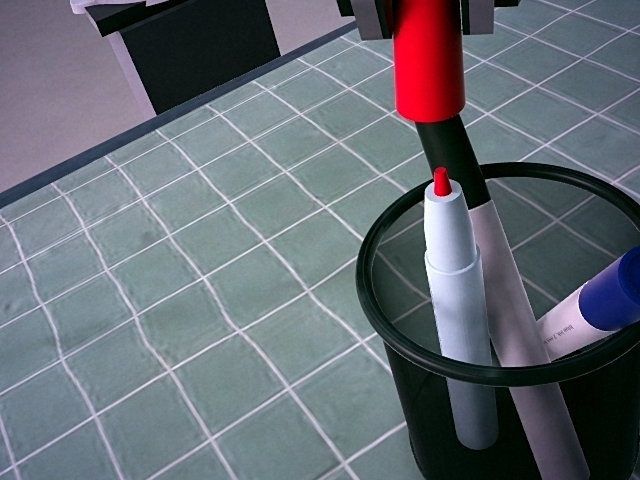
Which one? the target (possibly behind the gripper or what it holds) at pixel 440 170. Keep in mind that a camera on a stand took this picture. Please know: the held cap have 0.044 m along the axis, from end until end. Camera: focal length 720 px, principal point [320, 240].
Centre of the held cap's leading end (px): [430, 103]
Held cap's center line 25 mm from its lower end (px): [426, 7]
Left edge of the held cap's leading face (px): [395, 107]
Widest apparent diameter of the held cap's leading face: 70 px
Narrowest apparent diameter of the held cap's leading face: 36 px
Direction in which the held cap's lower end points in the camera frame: [0.14, 0.75, 0.65]
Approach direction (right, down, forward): [0.22, 0.72, 0.66]
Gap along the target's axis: 21.1 mm
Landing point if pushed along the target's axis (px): [439, 170]
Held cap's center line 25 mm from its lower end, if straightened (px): [416, 9]

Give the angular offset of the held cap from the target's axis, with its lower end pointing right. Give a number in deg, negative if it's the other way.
-5

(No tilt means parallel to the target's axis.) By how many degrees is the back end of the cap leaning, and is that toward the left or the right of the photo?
5°, toward the right.

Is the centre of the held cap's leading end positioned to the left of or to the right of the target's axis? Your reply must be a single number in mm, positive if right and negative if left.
-0.1

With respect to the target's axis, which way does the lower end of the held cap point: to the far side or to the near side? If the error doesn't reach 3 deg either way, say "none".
none
